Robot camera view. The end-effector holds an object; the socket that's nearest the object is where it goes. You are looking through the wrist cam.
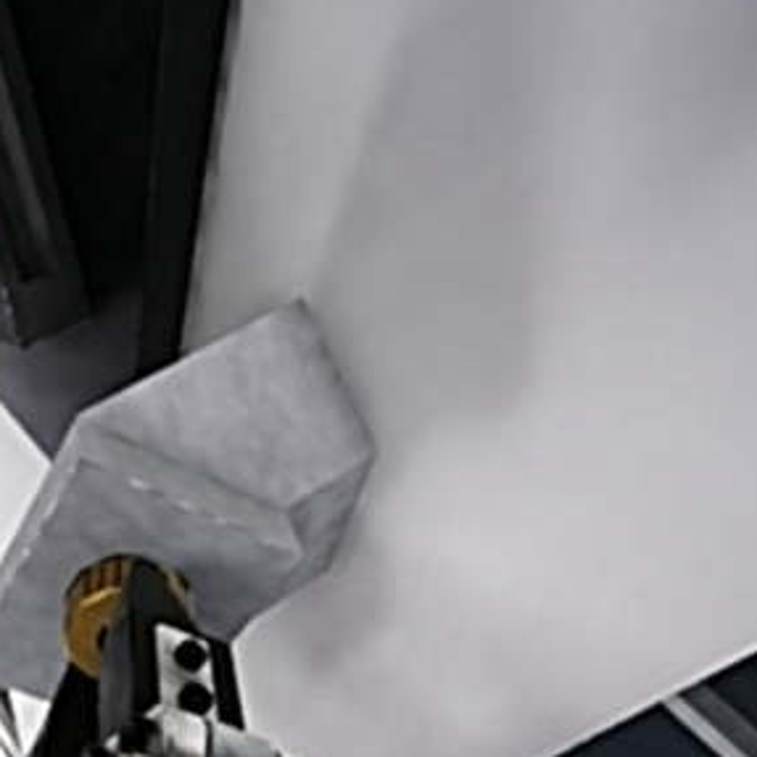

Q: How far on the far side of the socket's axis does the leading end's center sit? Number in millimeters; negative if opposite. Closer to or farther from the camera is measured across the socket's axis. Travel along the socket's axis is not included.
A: -13.9
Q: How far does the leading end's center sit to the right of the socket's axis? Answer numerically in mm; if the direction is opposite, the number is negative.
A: 0.0
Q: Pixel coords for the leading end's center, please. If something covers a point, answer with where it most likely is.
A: (128, 608)
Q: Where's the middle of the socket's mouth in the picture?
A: (128, 606)
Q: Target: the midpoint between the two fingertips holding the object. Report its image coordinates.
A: (115, 605)
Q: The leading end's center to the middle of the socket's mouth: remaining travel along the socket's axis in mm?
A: 18.4 mm
